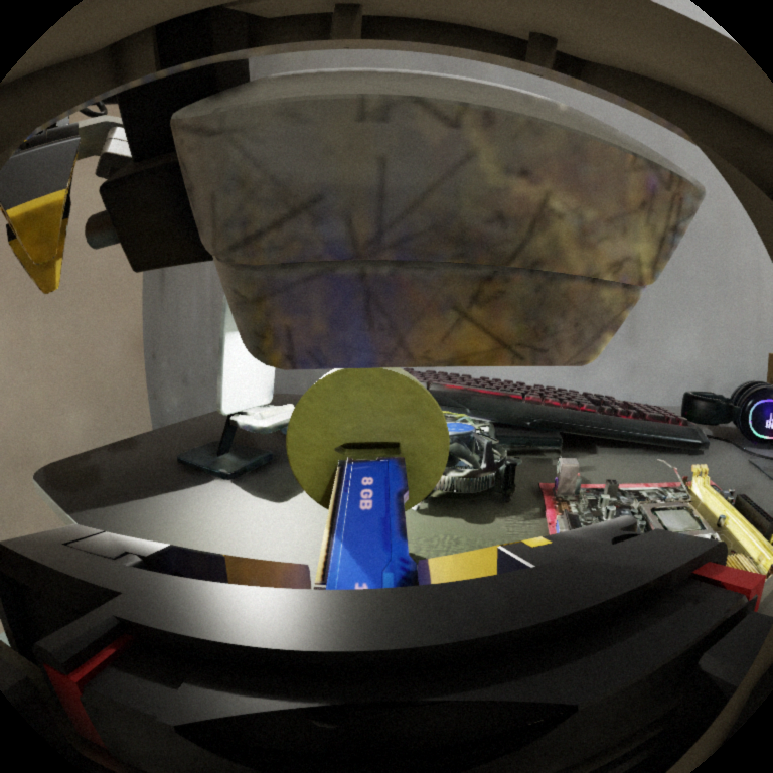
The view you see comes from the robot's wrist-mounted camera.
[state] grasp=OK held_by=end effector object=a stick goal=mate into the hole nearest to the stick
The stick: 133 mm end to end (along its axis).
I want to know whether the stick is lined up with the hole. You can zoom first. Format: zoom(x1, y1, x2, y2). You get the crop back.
zoom(250, 370, 500, 620)
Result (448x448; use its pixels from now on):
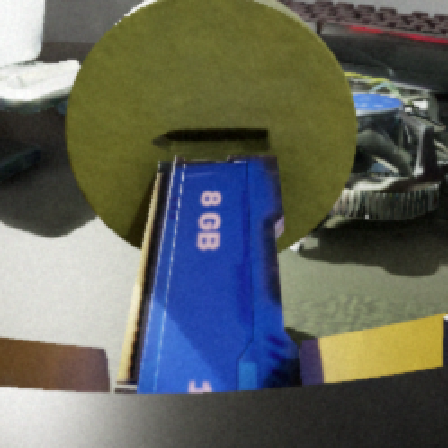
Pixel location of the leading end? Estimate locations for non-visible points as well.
[217, 162]
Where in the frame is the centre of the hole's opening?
[210, 141]
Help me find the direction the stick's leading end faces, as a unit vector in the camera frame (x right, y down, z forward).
[-0.01, -0.33, 0.95]
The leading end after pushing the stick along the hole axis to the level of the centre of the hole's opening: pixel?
[217, 159]
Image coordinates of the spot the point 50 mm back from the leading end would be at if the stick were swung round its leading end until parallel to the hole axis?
[217, 250]
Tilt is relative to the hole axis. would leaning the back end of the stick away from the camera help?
no
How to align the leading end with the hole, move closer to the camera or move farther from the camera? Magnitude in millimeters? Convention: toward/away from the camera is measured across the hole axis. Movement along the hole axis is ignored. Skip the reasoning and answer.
closer, 5.6 mm
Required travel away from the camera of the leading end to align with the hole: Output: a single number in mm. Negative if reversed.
-5.6
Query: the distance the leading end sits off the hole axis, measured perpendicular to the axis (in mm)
6.0 mm
